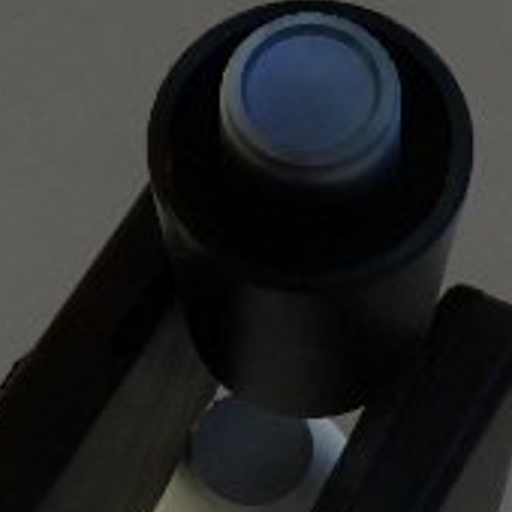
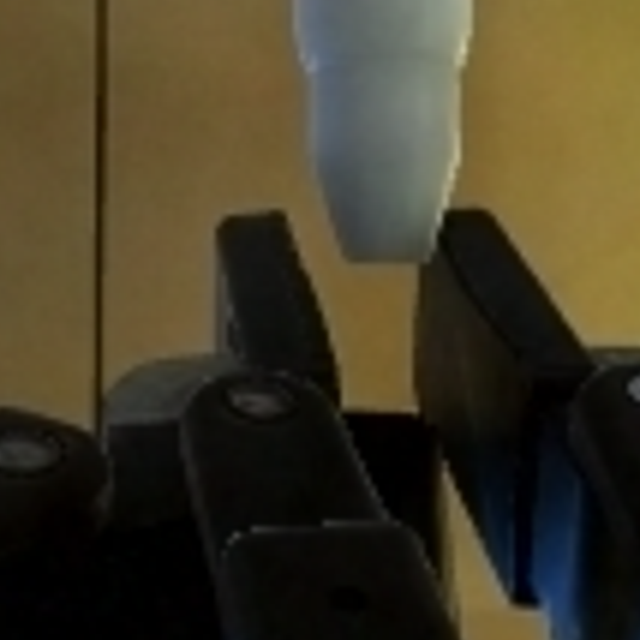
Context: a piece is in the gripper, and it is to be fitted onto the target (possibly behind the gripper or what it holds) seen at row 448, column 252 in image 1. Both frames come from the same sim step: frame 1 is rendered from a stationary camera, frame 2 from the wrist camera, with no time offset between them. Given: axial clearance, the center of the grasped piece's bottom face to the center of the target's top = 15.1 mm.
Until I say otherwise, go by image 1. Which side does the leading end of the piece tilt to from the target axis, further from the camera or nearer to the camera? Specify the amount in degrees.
5 degrees nearer

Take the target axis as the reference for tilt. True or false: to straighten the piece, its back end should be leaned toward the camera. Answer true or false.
true

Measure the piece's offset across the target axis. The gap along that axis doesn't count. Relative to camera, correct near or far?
Near

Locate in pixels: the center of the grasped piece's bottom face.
(308, 310)

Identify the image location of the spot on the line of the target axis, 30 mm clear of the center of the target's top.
(238, 292)

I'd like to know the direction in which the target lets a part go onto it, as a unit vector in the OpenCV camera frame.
[0.01, 0.26, 0.97]

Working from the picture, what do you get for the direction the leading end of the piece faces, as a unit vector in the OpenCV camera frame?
[-0.01, 0.34, 0.94]

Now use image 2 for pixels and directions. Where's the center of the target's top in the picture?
(387, 263)

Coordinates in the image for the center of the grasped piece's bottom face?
(359, 420)

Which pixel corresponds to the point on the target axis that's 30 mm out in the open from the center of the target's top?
(393, 586)

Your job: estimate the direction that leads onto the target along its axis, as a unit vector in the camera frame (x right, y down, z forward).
[0.00, -0.99, 0.15]

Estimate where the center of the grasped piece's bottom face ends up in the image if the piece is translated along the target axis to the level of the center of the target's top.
(357, 264)

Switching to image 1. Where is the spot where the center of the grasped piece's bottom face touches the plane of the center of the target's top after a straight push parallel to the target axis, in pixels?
(312, 387)

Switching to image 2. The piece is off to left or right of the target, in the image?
Left

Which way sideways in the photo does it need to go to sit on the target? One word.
right
